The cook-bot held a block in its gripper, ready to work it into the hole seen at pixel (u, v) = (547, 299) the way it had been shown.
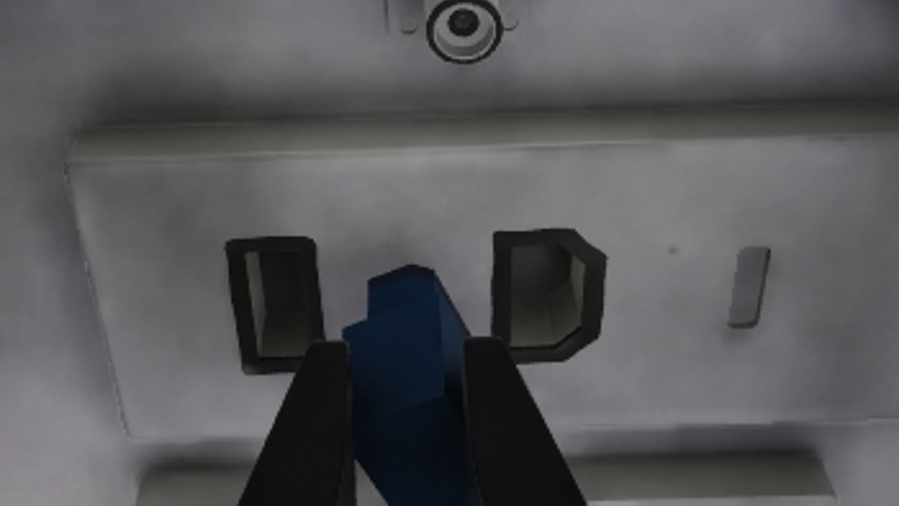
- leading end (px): (425, 316)
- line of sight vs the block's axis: 41°
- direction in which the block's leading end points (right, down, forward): [-0.01, -0.52, 0.86]
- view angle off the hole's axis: 40°
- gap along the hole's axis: 11.0 mm
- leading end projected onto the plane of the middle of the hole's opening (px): (423, 261)
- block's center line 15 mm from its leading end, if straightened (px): (428, 403)
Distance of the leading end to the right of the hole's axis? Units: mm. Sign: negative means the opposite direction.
-16.0
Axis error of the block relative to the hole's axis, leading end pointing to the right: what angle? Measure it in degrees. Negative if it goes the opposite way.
-1
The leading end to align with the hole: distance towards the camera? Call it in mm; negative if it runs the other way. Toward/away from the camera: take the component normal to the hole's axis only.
-8.5
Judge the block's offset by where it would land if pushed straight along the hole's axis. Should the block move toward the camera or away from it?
away
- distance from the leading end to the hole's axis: 18.1 mm
